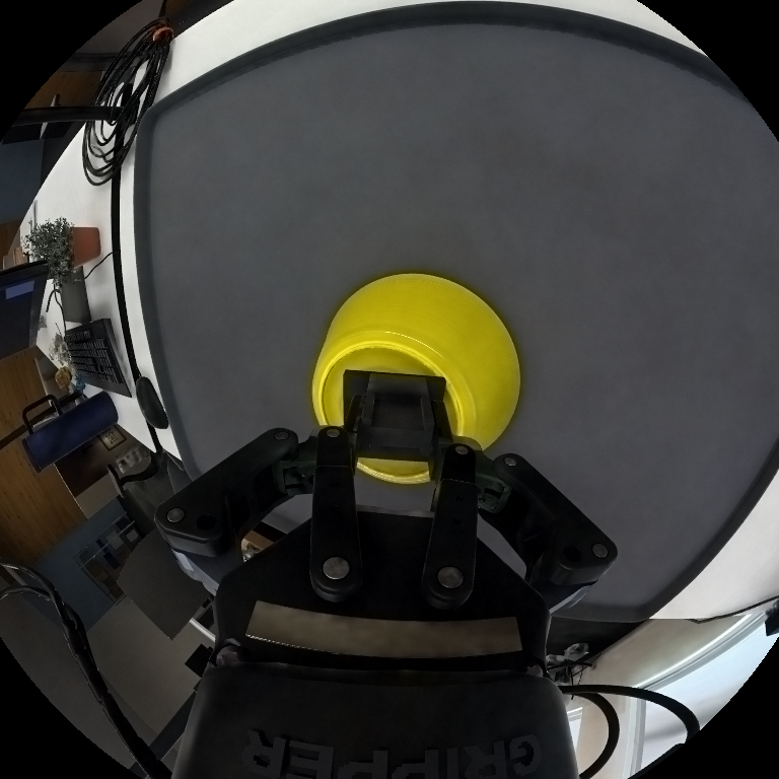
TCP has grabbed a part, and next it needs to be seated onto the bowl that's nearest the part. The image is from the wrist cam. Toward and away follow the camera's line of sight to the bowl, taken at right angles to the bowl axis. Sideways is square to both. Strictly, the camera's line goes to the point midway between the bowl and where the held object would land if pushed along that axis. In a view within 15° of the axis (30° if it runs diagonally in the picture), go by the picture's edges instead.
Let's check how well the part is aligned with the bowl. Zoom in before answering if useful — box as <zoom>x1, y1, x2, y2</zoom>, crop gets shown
<zoom>230, 160, 560, 490</zoom>
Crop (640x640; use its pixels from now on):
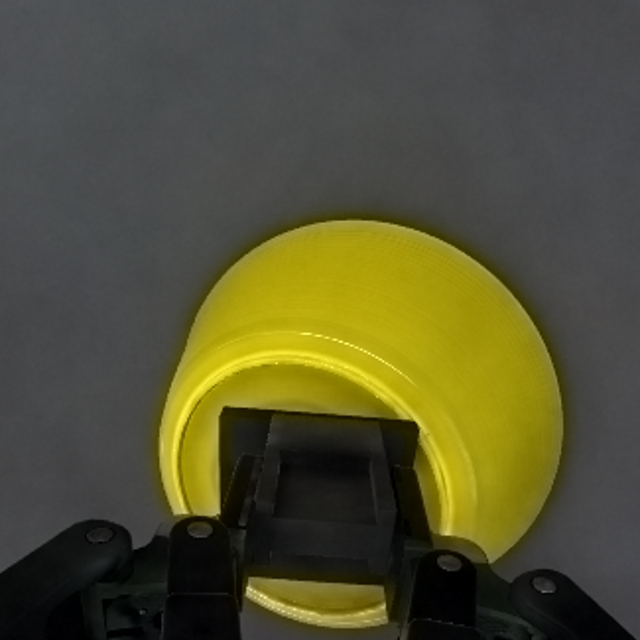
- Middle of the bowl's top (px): [302, 497]
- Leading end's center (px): [312, 501]
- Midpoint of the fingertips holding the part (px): [323, 494]
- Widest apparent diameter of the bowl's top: 335 px
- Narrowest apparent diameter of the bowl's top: 273 px
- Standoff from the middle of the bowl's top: 15.7 mm
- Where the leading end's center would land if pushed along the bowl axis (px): [328, 478]
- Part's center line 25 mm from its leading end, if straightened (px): [281, 543]

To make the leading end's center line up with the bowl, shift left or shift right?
Left

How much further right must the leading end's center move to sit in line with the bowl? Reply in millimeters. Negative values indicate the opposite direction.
-3.6

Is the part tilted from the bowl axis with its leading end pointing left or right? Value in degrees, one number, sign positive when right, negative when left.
-16.2

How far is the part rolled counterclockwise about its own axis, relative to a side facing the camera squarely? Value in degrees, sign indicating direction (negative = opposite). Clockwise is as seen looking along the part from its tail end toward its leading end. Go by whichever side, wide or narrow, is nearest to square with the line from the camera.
-2.4

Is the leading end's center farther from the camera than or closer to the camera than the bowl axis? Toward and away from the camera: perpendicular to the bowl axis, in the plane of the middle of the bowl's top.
Closer

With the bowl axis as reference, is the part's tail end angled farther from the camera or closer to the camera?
Closer

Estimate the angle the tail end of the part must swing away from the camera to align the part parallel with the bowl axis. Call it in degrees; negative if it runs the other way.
11.3
